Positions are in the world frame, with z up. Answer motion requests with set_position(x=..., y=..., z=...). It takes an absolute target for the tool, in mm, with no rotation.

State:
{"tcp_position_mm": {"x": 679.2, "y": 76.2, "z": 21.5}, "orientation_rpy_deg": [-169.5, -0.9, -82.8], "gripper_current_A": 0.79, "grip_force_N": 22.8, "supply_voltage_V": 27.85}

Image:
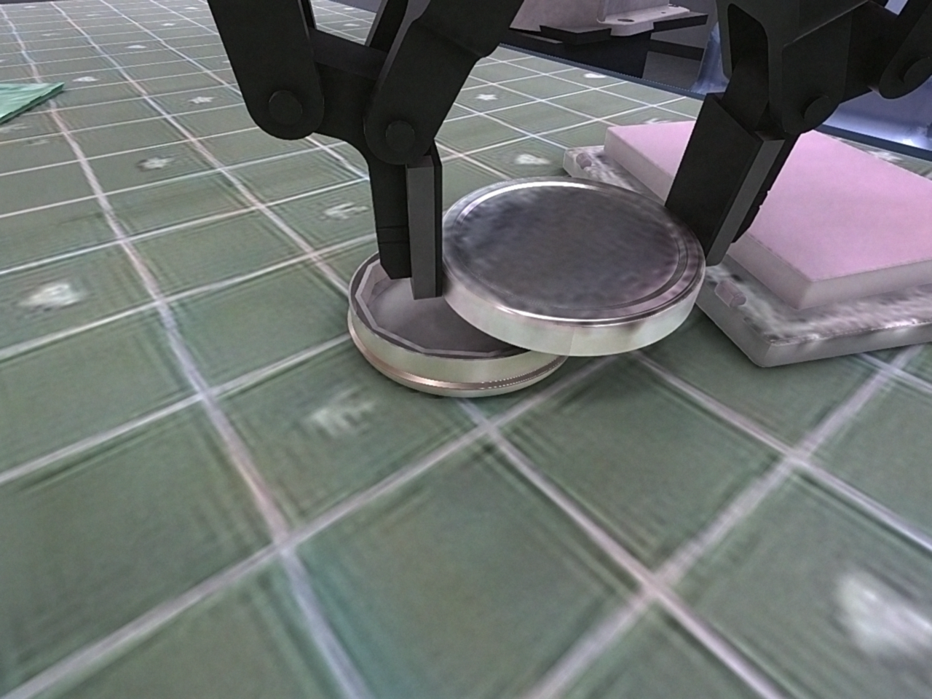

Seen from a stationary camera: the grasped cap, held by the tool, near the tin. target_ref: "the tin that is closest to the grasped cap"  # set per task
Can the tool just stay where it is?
set_position(x=679.2, y=76.2, z=21.5)
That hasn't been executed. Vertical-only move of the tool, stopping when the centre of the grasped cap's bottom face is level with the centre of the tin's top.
set_position(x=679.2, y=76.2, z=13.6)
